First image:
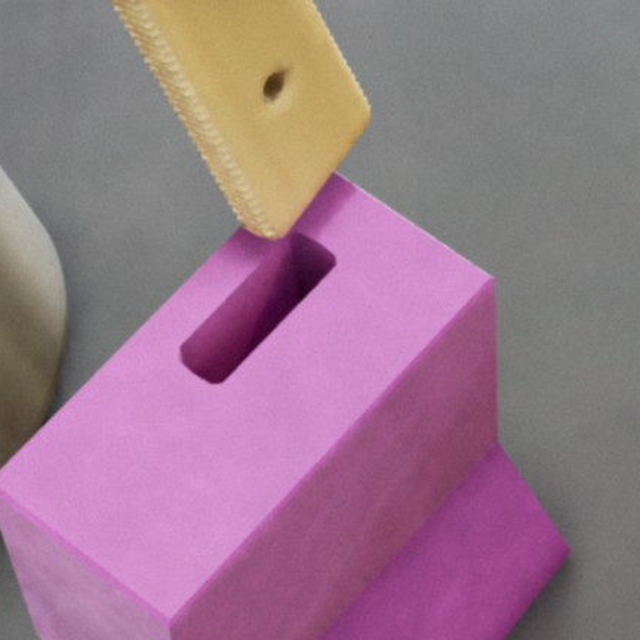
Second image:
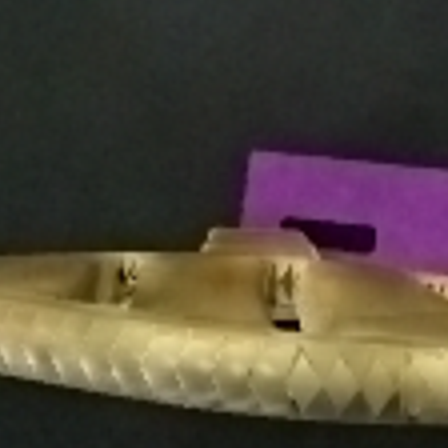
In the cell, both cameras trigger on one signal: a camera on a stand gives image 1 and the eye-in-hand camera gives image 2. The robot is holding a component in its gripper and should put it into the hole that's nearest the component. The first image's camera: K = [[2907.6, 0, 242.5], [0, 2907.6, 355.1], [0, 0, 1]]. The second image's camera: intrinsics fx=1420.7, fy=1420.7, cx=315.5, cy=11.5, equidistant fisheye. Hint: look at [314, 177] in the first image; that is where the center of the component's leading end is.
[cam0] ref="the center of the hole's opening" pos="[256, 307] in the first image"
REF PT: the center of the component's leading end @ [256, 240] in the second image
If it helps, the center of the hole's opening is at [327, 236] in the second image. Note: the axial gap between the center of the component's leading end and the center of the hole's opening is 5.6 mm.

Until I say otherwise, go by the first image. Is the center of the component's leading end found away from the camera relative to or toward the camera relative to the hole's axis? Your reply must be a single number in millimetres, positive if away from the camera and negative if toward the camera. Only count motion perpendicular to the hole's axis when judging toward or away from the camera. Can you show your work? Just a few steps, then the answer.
The first image: leading end at [314, 177], hole at [256, 307]
The second image: leading end at [256, 240], hole at [327, 236]
Let g be the gap along the axis, d the offset away from the first image's camera, and s the offset to the right in the first image
s ≈ 9.7 mm
In the first image it looks 15.9 mm out along the axis: 0.52 g + 0.85 d - 0.02 s = 15.9
In the second image it looks 0.4 mm out along the axis: 0.26 g - 0.57 d + 0.78 s = 0.4
Solving: g = 6.0 mm, d = 15.3 mm
So: 15.3

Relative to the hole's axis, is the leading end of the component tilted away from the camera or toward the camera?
toward

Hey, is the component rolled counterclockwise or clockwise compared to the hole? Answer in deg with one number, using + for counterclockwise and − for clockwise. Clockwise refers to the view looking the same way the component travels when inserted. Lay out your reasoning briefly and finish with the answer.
Across its leading end, its midline runs from [265, 243] to [361, 111]
Matched to the hole, that would run from [259, 240] to [367, 114]
So it's rolled about 5° counterclockwise
So: 5

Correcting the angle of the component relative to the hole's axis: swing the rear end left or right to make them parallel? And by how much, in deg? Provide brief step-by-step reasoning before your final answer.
Leading end at [314, 177]
20 mm back along its center line: [261, 85]
If it were straight, that would be at [304, 89]
The difference has a component of 41.5 px left
At about 7.9 px/mm, that's 41.5 / 7.9 = 5.3 mm
Its rear end leans asin(5.3 / 20) = 15° that way, so its leading end points right
So: right, 15°

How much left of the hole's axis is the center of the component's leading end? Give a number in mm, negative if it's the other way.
-9.7
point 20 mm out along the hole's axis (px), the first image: [244, 225]
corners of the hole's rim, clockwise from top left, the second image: [280, 216], [377, 226], [374, 256], [276, 245]
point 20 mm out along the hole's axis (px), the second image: [325, 215]
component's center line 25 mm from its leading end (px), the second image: [258, 242]
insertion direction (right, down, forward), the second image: [0.03, 0.41, 0.91]
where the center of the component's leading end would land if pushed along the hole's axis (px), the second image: [257, 246]
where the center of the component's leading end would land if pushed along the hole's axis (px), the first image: [316, 200]

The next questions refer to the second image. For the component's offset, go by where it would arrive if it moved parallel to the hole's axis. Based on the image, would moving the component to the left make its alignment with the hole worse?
Yes

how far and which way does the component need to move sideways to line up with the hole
18.0 mm right
